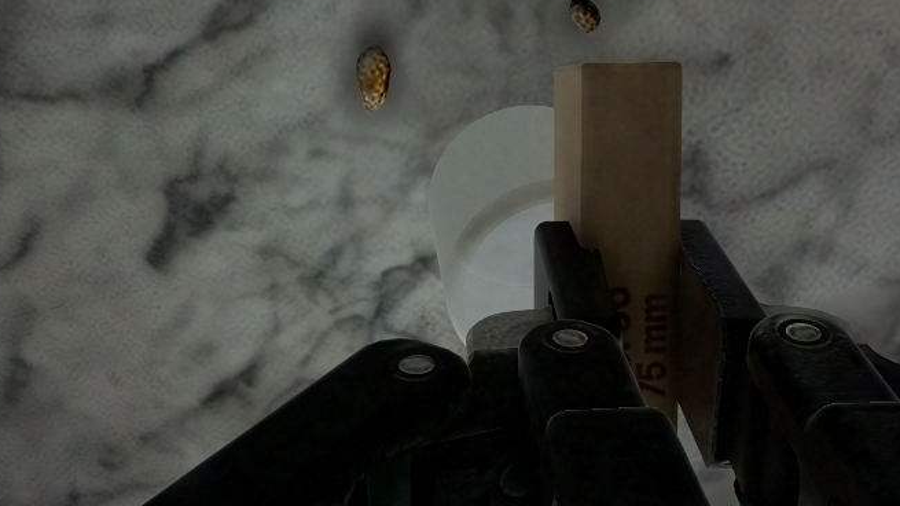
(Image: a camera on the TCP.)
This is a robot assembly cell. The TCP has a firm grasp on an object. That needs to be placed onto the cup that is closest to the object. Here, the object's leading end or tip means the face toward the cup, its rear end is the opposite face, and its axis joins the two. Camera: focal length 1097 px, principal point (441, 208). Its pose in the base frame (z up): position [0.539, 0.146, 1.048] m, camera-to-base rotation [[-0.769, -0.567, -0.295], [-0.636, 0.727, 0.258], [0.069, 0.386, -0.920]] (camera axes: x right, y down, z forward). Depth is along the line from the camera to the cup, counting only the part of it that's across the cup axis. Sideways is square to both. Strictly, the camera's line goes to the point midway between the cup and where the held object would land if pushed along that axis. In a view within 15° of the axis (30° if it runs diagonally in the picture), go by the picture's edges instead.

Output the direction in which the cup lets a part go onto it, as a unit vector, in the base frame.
[0.00, 0.00, -1.00]
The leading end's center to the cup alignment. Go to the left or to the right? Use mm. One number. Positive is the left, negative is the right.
5.9
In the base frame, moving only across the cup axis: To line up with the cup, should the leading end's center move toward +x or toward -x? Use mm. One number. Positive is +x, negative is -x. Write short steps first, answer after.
Move to the right ≈ -5.9 mm, along [-0.48, -0.88, 0.00]
Move further from the camera ≈ 12.7 mm, along [-0.88, 0.48, 0.00]
x: -5.9 × -0.48 + 12.7 × -0.88 = -8.3 mm
Final answer: -8.3
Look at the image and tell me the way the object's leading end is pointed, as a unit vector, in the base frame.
[-0.19, 0.22, -0.96]
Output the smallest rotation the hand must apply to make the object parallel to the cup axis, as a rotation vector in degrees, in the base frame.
[-13, -11, 0]
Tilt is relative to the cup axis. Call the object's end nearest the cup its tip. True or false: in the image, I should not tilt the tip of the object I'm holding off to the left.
True
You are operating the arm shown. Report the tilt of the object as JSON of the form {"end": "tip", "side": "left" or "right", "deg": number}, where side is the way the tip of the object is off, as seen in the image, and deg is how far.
{"end": "tip", "side": "left", "deg": 6}
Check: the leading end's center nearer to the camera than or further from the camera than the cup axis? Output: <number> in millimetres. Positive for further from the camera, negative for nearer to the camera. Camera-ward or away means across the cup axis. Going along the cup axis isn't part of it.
-12.7
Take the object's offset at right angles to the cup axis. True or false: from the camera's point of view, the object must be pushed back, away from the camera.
True
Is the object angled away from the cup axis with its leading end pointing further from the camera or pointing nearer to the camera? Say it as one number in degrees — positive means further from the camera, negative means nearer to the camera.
16
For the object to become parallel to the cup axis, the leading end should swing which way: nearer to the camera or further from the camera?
Nearer
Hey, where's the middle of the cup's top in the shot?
(560, 291)
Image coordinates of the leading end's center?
(596, 292)
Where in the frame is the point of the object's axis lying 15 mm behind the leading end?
(616, 310)
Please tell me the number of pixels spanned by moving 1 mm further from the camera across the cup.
4.5
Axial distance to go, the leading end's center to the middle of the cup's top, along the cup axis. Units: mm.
27.6 mm
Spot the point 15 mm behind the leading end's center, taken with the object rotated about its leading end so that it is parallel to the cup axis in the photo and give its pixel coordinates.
(615, 336)
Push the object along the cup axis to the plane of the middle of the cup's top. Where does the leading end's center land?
(567, 226)
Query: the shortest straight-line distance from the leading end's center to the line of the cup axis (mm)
14.0
